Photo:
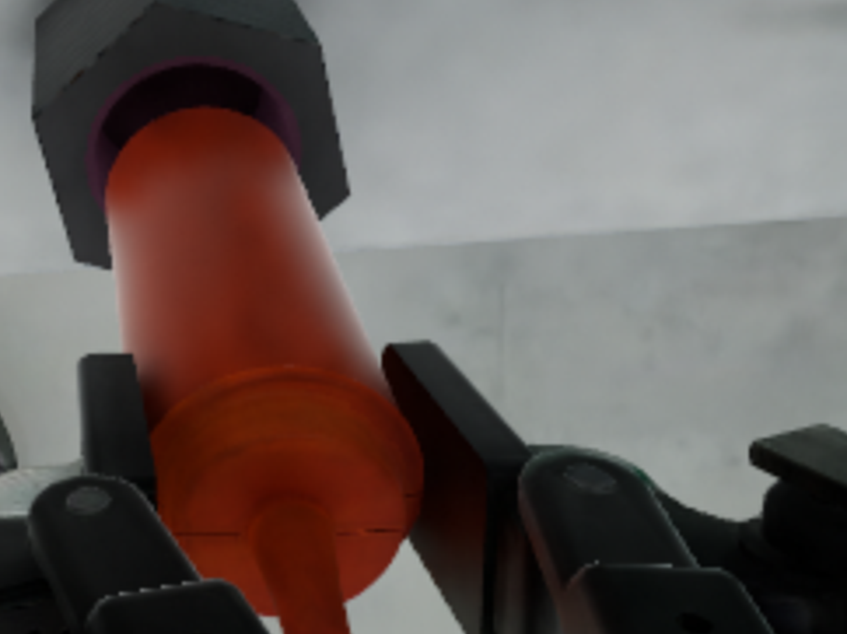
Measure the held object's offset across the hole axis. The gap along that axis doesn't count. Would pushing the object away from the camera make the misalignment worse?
Yes
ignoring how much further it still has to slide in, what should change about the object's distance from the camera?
make it closer
